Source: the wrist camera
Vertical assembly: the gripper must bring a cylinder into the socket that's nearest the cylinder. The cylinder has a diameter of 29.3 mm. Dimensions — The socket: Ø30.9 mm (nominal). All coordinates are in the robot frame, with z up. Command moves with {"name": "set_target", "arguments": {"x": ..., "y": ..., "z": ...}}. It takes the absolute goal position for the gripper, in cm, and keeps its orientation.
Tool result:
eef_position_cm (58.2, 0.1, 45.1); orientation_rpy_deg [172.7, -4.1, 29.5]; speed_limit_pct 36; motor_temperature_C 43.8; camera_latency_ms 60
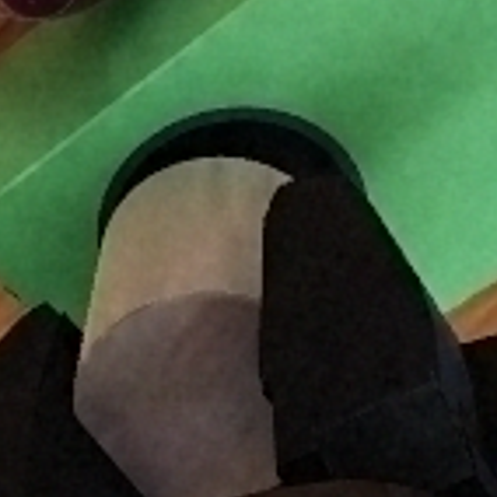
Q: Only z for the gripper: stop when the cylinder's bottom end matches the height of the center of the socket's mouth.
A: {"name": "set_target", "arguments": {"x": 58.2, "y": 0.1, "z": 44.4}}

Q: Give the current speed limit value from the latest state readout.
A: 36%
